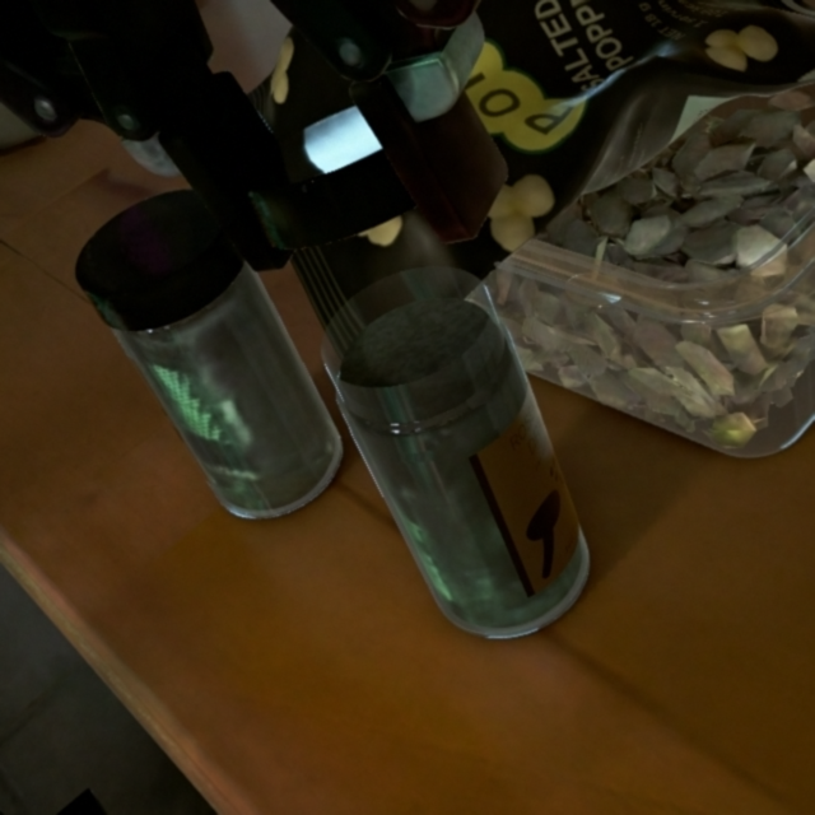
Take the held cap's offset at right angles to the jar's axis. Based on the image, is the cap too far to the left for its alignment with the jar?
No
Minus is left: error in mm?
3.2 mm
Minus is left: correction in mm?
-3.2 mm
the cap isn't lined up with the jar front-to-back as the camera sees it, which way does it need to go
forward, toward the camera
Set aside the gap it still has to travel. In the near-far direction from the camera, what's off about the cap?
It's too far from the camera.
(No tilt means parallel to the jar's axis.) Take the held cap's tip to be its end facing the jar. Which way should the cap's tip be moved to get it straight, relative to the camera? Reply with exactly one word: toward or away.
away
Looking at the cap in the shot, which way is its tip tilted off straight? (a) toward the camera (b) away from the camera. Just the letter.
a
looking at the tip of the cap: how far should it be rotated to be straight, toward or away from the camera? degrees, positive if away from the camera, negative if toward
+14.9°
